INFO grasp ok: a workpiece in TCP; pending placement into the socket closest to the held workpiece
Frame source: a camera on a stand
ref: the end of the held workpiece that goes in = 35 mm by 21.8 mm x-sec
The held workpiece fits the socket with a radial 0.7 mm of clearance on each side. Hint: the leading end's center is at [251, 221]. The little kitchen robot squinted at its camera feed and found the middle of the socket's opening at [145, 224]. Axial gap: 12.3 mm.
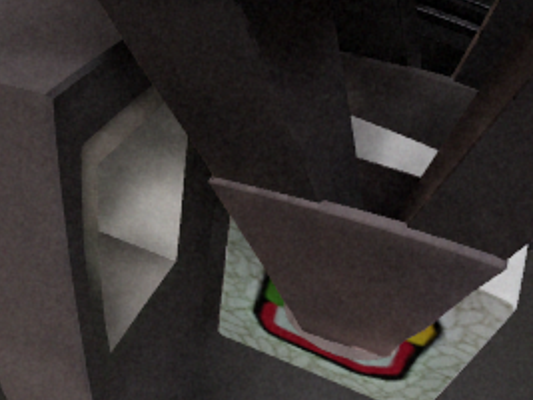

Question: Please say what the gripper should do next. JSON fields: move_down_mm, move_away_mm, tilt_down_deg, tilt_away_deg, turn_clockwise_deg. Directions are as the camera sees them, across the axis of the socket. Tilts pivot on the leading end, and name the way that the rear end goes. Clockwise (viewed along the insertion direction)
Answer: {"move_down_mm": 6.0, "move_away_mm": -8.5, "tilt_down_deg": 1, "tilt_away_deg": -1, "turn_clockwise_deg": 7}
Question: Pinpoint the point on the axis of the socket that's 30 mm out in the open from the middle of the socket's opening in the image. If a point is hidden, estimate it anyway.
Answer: [343, 306]
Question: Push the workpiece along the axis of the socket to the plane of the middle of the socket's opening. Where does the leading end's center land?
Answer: [178, 193]
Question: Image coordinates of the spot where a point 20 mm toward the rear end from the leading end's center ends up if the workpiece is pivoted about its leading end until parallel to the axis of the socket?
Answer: [375, 274]
